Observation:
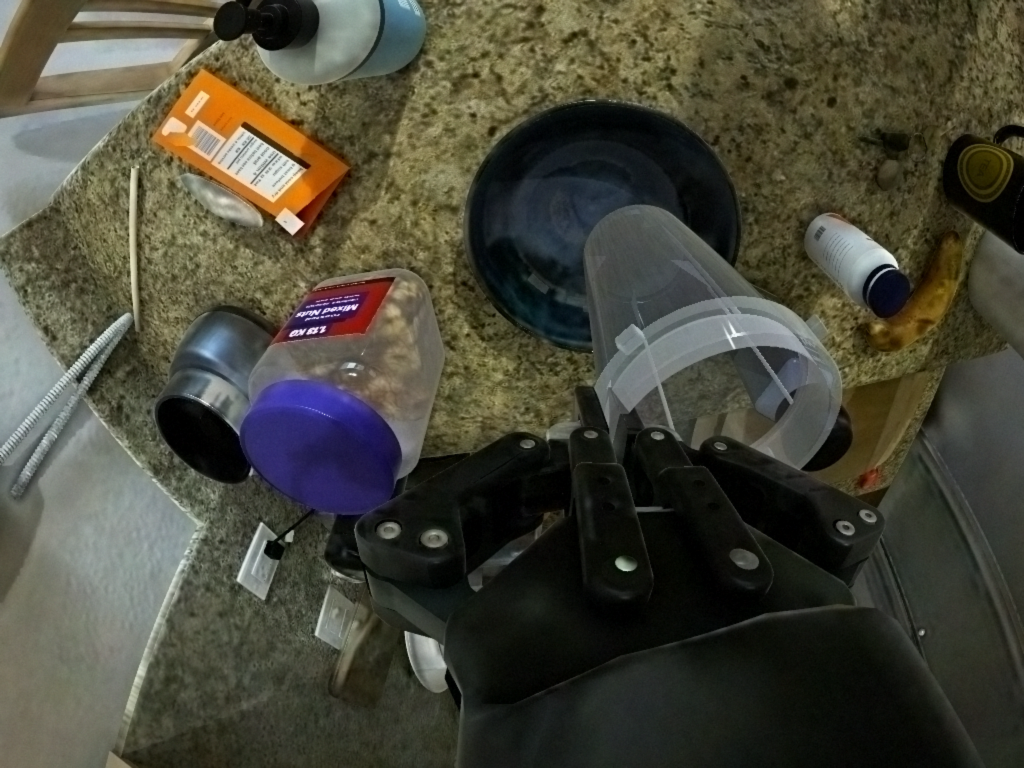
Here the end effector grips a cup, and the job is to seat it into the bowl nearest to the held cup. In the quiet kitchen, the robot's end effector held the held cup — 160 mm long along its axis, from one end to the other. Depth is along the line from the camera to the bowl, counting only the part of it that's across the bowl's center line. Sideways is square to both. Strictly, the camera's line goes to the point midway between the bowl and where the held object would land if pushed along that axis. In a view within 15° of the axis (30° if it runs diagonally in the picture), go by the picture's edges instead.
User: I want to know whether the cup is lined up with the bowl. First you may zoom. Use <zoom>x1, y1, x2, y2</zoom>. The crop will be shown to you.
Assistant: <zoom>380, 0, 890, 510</zoom>
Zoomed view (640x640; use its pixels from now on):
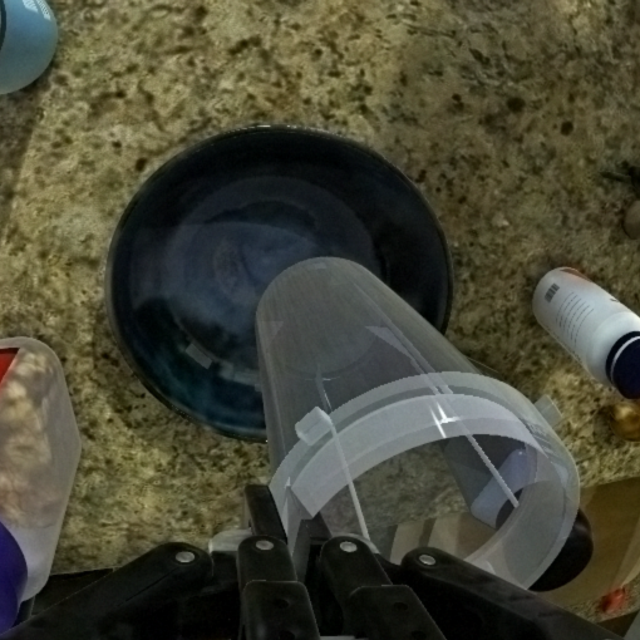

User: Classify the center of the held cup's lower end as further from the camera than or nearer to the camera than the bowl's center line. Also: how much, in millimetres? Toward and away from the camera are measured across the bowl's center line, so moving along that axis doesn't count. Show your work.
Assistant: Leading end at x=322, y=320, bowl at x=286, y=302
Gap along the axis ≈ 3.8 mm
Pushed straight in, it lands at x=321, y=317
Its miss has a component of 27.3 px further from the camera
Scale that way ≈ 1.75 px/mm
Offset = 27.3 / 1.75 = 15.6 mm
Answer: 15.6 mm further

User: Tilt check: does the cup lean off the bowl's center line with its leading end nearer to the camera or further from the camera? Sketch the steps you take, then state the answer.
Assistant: Leading end at x=322, y=320
50 mm back along its center line: x=348, y=368
If it were straight, that would be at x=343, y=366
The difference has a component of 3.4 px further from the camera
At about 1.92 px/mm, that's 3.4 / 1.92 = 1.8 mm
Its back end leans asin(1.8 / 50) = 2° that way, so its leading end points nearer to the camera
Answer: Nearer

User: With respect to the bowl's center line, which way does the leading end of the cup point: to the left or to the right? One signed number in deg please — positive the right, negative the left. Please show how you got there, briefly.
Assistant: Leading end at x=322, y=320
50 mm back along its center line: x=348, y=368
If it were straight, that would be at x=343, y=366
The difference has a component of 3.9 px to the right
At about 2.21 px/mm, that's 3.9 / 2.21 = 1.8 mm
Its back end leans asin(1.8 / 50) = 2° that way, so its leading end points to the left
Answer: -2

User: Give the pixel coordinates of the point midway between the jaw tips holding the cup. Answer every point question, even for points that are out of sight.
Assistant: x=273, y=515

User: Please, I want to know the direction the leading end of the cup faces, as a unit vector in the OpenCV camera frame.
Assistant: [0.00, -0.66, 0.75]

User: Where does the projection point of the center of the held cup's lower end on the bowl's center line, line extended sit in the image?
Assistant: x=287, y=304
